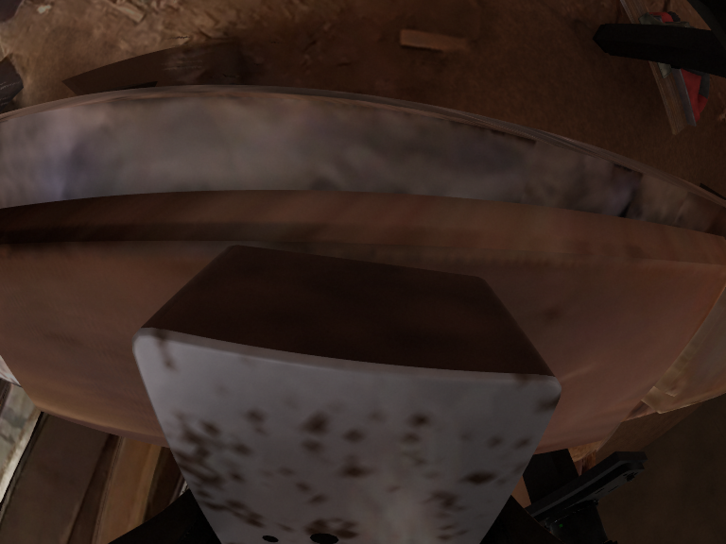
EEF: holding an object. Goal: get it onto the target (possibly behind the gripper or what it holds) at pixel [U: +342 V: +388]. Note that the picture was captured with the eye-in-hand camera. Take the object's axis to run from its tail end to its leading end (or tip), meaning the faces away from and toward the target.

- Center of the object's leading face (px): [351, 454]
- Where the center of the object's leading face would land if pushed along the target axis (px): [349, 387]
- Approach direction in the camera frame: [-0.05, -0.56, 0.83]
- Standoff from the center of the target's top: 26.4 mm
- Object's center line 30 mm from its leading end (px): [348, 542]
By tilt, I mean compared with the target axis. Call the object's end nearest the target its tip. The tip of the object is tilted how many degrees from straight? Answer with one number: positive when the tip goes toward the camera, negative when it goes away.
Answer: -12°
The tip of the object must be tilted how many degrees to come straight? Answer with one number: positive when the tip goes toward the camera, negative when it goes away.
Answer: +12°
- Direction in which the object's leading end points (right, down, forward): [0.01, -0.37, 0.93]
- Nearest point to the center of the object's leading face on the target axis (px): [344, 455]
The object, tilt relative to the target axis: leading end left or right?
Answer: Right
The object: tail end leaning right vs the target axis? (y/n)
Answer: No
